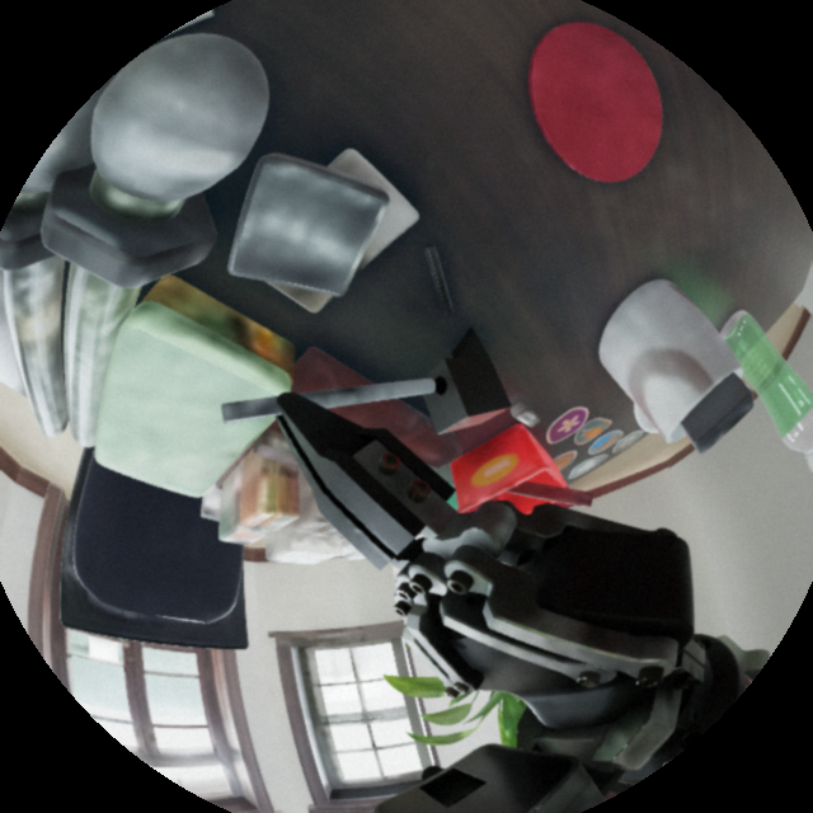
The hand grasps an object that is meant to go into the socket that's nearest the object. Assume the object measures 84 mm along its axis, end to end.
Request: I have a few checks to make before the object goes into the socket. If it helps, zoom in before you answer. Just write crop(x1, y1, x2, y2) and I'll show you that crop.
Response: crop(350, 310, 480, 440)
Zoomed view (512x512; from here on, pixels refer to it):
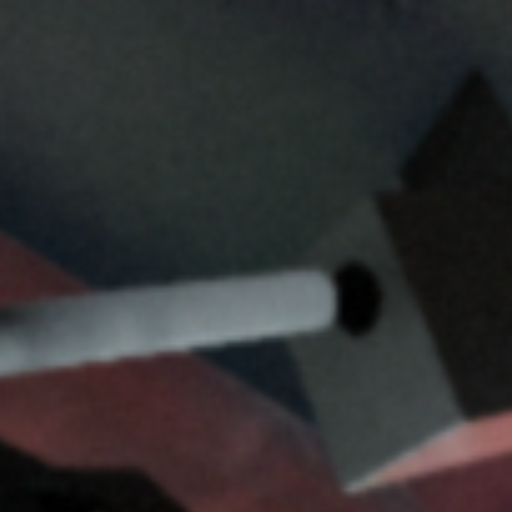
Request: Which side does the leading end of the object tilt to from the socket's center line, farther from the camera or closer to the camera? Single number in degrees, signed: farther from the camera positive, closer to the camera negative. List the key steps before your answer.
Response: If it were straight, the object would be seen about 50° from end-on
It's seen about 50° from end-on
Its back end leans 50 - 50 = 0°
=> 0
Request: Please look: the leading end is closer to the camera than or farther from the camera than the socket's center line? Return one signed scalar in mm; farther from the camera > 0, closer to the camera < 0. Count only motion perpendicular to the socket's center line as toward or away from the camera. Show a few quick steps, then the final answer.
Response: Leading end at (320, 299), socket at (355, 298)
Gap along the axis ≈ 8.4 mm
Pushed straight in, it lands at (376, 292)
Its miss has a component of 22.4 px closer to the camera
Scale that way ≈ 5.82 px/mm
Offset = 22.4 / 5.82 = 3.8 mm
=> -3.8
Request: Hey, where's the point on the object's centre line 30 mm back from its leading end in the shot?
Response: (80, 329)
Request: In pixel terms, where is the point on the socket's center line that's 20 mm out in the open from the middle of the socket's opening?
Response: (214, 315)
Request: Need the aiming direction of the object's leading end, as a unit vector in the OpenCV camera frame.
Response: [0.81, -0.13, 0.58]
